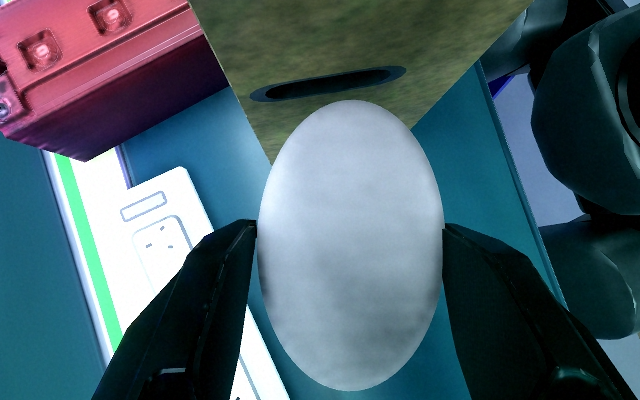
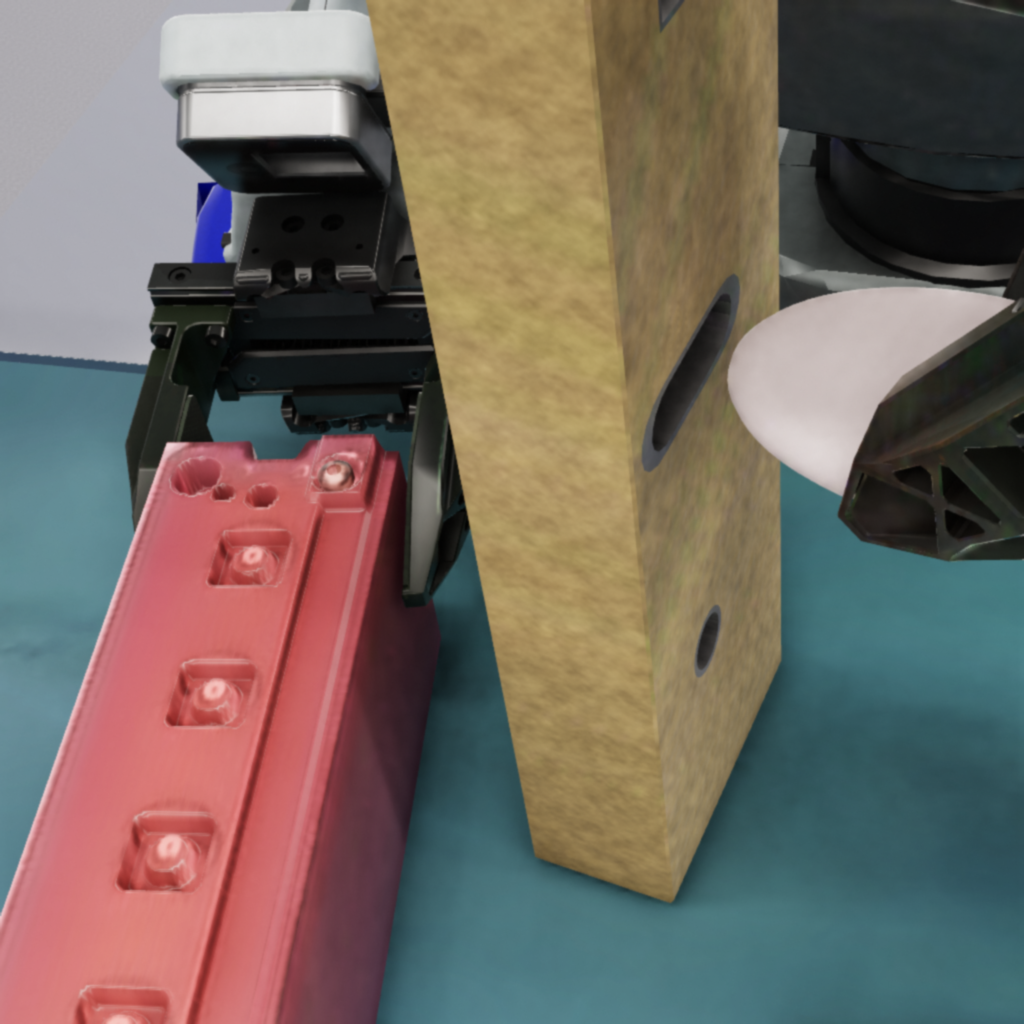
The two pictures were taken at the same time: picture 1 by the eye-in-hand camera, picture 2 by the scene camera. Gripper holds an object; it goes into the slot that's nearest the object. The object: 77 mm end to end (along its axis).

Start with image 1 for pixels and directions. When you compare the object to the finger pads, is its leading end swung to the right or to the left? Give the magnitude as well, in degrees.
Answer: 0°

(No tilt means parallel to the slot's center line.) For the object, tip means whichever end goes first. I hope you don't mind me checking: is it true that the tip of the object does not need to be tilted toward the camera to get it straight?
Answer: No

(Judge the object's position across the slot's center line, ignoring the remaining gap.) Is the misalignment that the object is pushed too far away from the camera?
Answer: No
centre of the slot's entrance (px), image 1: (328, 84)
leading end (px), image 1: (353, 100)
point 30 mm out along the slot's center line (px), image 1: (346, 185)
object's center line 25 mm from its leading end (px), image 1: (352, 186)
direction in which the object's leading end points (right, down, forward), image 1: [0.03, -0.98, 0.18]
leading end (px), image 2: (742, 342)
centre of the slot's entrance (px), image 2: (693, 370)
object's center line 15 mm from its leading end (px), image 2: (820, 364)
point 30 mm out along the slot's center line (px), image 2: (866, 406)
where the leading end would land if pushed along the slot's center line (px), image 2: (705, 334)
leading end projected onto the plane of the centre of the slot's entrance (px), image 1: (349, 77)

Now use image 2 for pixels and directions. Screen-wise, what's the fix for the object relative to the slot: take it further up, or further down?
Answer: Take it further down on the screen.
